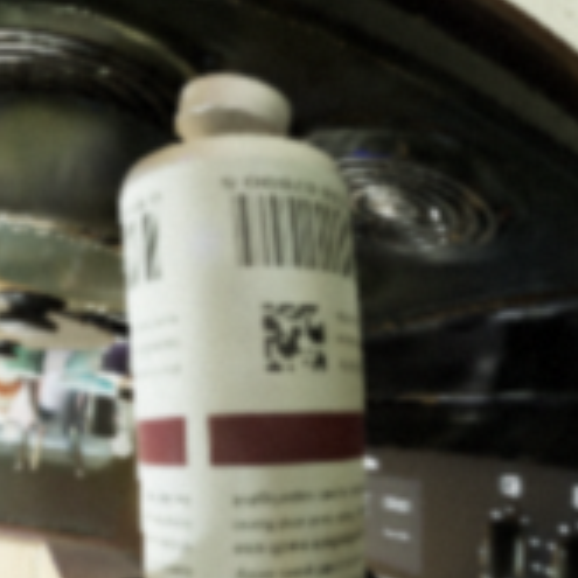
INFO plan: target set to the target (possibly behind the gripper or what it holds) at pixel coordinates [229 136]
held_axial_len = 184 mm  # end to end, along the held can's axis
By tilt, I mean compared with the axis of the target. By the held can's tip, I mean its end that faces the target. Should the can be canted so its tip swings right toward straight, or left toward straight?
Right
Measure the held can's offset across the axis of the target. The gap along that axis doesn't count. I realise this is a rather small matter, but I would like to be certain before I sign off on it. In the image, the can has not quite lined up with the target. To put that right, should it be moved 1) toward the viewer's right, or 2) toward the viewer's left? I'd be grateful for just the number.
2
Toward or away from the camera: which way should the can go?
Toward the camera
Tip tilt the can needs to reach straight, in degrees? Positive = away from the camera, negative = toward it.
+4°
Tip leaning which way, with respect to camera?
Toward the camera.
